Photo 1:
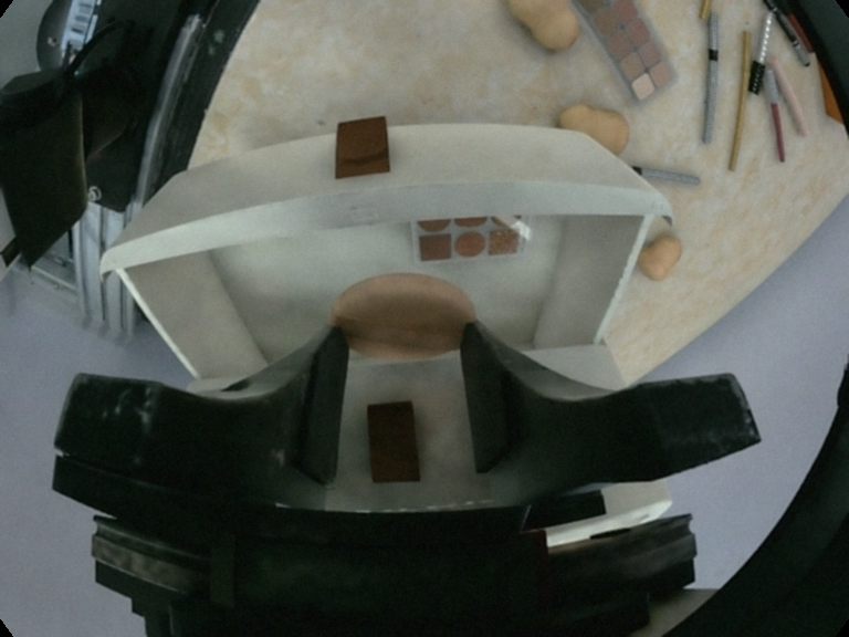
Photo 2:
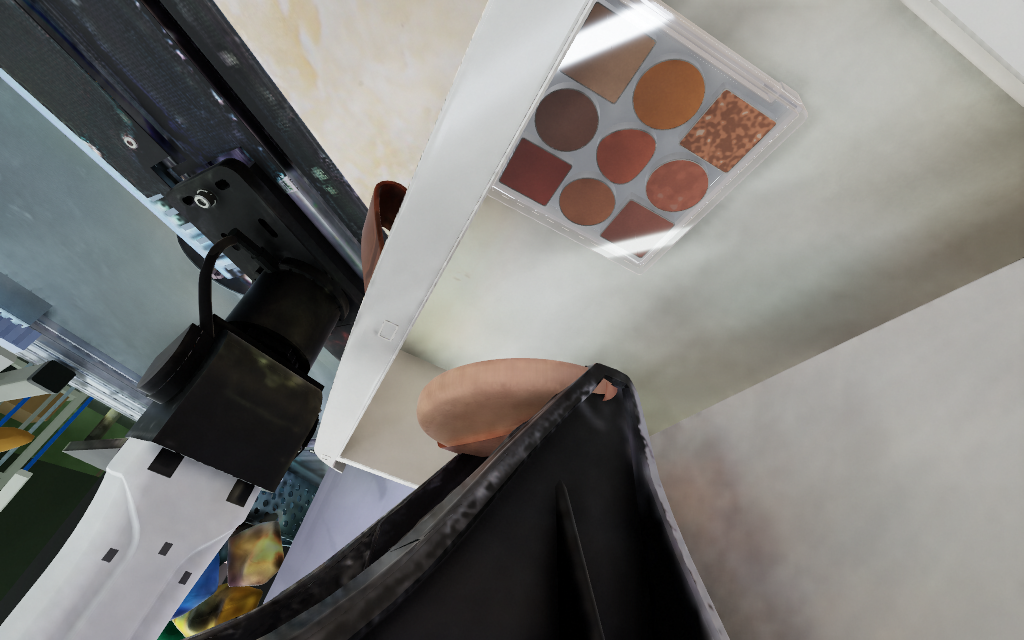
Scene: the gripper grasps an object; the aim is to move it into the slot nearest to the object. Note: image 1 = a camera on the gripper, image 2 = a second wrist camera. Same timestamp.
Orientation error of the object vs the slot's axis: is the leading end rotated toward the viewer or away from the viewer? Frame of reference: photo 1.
toward
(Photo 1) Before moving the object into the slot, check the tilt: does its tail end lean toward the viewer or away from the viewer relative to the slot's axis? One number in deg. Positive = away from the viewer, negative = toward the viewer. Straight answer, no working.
+12
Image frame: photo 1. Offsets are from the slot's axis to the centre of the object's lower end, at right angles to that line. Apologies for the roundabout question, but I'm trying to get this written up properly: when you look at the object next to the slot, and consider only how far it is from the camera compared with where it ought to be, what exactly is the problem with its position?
It's too close to the camera
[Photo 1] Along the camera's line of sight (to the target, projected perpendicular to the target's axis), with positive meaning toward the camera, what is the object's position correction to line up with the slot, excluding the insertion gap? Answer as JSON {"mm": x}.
{"mm": -6.7}
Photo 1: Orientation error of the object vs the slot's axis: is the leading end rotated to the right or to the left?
right
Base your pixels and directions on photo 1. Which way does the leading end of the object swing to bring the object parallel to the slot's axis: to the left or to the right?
left
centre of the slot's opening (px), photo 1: (380, 307)
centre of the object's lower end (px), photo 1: (403, 313)
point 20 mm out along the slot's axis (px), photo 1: (380, 343)
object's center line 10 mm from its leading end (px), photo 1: (404, 335)
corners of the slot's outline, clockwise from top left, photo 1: (122, 268), (645, 215), (593, 341), (200, 377)
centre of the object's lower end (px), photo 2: (525, 401)
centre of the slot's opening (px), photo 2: (532, 392)
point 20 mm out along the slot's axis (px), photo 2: (520, 452)
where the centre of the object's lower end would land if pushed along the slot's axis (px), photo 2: (531, 371)
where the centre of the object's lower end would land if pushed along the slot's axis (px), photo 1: (402, 295)
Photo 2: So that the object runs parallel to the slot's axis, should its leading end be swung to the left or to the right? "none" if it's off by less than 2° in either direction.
right
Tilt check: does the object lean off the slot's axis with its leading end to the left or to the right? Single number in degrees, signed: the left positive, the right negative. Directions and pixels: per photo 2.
+10
